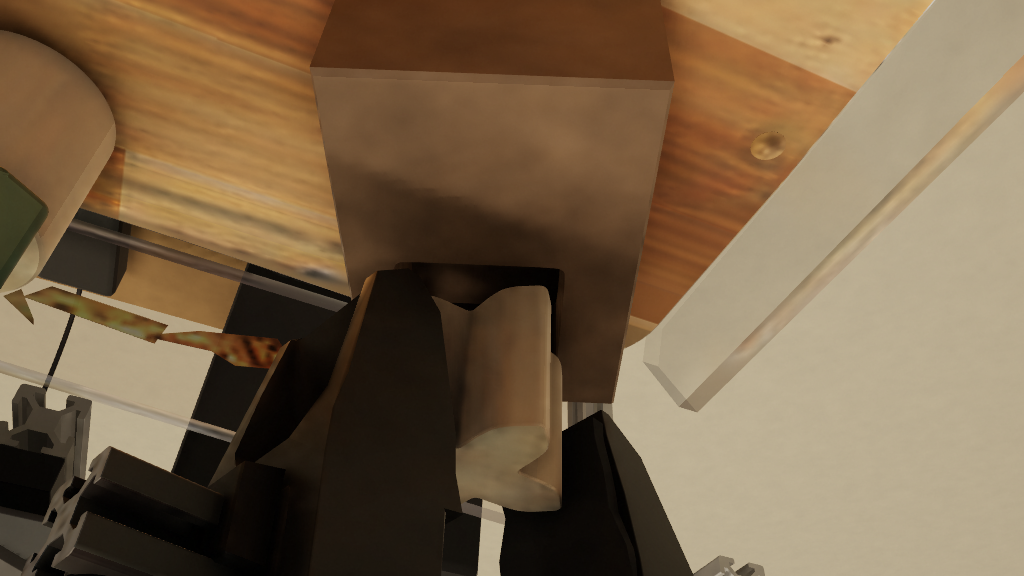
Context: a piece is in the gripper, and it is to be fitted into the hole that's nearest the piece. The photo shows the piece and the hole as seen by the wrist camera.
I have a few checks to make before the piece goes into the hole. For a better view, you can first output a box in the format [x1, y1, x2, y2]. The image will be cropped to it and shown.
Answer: [310, 200, 620, 510]
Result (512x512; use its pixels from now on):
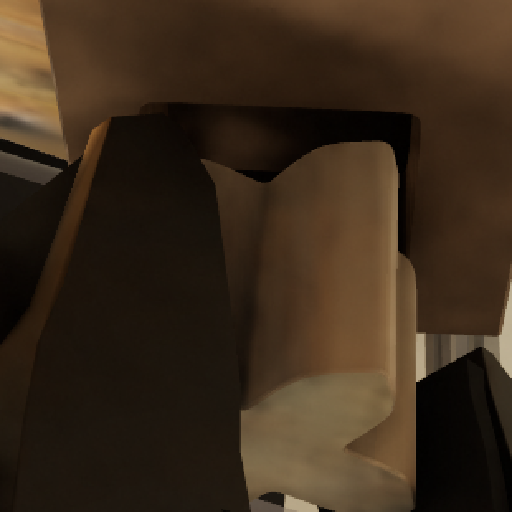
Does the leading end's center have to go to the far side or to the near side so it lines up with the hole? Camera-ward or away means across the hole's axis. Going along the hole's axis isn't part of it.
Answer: Near side
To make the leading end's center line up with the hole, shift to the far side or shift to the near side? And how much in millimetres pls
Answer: 2.1 mm to the near side
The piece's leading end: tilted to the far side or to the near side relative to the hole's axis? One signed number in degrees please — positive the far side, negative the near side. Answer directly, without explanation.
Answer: -1.5
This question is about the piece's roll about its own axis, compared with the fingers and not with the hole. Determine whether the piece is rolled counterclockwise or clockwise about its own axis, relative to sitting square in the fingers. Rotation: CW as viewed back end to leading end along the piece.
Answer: Clockwise
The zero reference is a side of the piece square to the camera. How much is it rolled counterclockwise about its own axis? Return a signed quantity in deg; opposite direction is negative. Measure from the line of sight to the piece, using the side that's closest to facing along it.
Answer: 13.0
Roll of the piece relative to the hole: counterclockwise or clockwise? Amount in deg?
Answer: 9.3° counterclockwise
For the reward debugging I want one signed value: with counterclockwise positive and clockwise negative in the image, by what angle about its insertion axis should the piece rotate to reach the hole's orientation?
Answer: -9.3°
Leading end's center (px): [278, 228]
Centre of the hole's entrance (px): [280, 197]
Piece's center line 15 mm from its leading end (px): [266, 359]
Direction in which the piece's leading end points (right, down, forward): [0.04, -0.74, 0.67]
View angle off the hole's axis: 49.1°
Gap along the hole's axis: 2.2 mm
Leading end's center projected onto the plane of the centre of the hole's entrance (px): [279, 211]
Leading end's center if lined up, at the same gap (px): [279, 214]
